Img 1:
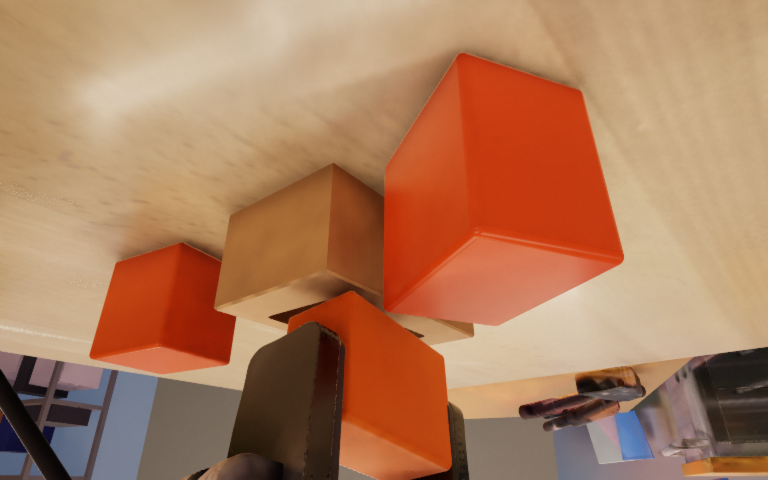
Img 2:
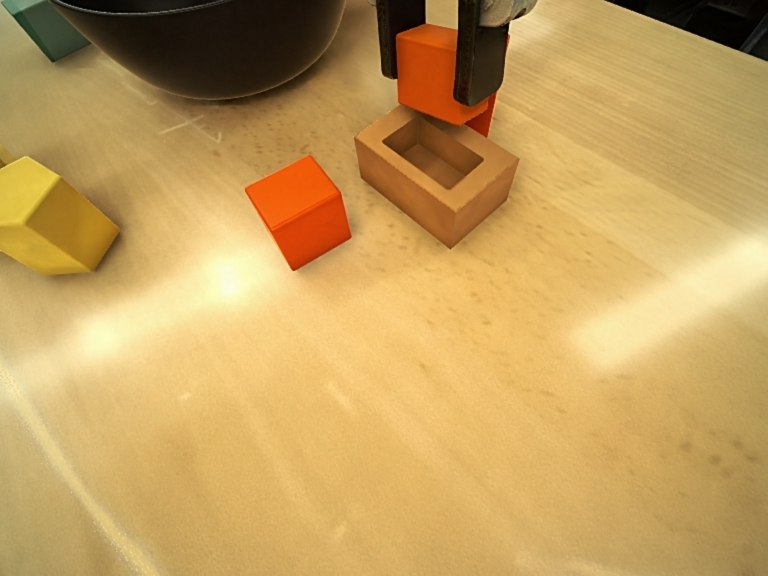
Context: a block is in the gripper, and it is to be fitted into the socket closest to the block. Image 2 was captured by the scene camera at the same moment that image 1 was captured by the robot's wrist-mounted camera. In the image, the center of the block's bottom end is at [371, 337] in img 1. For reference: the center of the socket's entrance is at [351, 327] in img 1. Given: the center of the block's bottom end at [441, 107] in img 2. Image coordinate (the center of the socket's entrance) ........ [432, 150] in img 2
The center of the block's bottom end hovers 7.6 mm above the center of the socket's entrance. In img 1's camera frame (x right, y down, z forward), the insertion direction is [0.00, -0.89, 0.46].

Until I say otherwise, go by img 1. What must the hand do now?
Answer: Tilt the block's tail end 15° farther from the camera, pivoting on its leading end. Shift the block 5 mm left and 18 mm farther from the camera. Then push it straight in.

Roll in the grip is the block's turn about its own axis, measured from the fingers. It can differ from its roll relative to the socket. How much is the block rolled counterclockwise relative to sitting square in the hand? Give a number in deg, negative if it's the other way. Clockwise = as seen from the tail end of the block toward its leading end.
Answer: -1
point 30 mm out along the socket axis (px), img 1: [347, 443]
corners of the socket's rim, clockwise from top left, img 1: [265, 317], [329, 298], [427, 336], [367, 348]
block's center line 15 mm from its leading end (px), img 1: [369, 396]
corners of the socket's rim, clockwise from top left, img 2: [380, 141], [417, 115], [486, 159], [448, 190]
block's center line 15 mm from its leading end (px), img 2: [441, 70]
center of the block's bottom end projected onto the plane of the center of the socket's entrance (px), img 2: [440, 121]
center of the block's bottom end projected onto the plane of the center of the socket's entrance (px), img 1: [372, 307]
